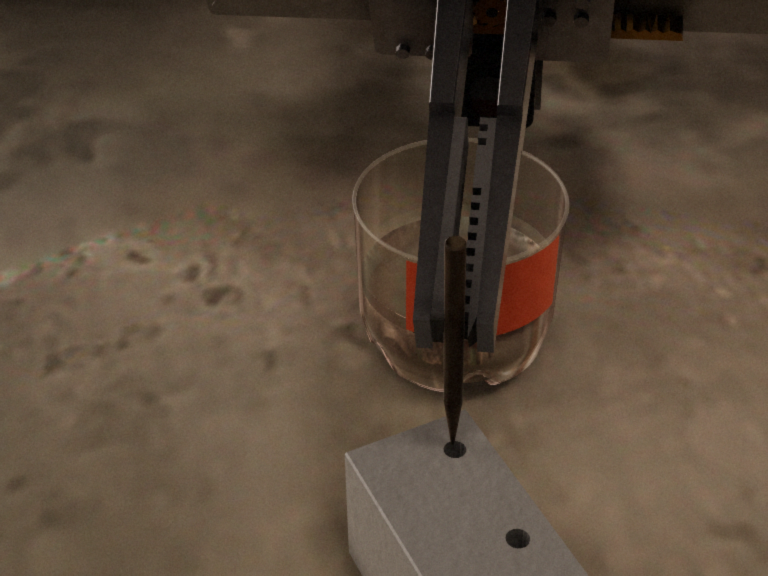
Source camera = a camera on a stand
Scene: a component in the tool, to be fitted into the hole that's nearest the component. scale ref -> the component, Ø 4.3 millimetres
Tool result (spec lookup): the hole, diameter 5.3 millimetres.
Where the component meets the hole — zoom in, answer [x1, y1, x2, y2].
[380, 340, 520, 480]
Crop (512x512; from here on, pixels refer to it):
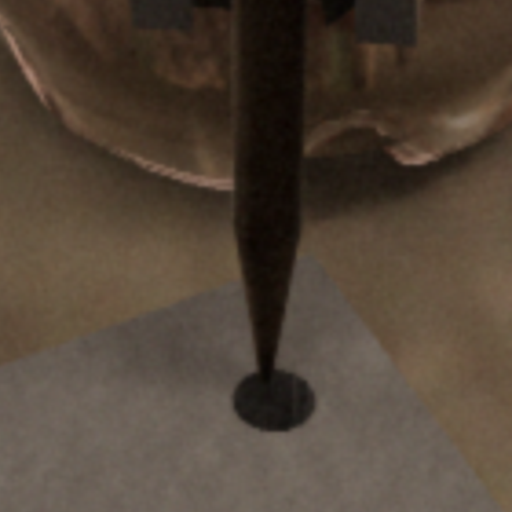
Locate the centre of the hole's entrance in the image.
(274, 400)
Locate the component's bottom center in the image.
(265, 378)
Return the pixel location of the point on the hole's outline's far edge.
(275, 369)
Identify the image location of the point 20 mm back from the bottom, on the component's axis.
(268, 178)
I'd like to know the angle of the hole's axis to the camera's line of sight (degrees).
42
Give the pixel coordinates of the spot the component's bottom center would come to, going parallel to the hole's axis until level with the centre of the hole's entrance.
(265, 381)
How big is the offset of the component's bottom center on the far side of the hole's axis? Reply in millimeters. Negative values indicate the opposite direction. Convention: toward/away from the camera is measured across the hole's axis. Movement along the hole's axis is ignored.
1.6
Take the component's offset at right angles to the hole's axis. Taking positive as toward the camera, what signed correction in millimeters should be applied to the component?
+1.6 mm
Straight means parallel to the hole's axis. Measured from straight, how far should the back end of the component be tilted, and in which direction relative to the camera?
5°, away from the camera
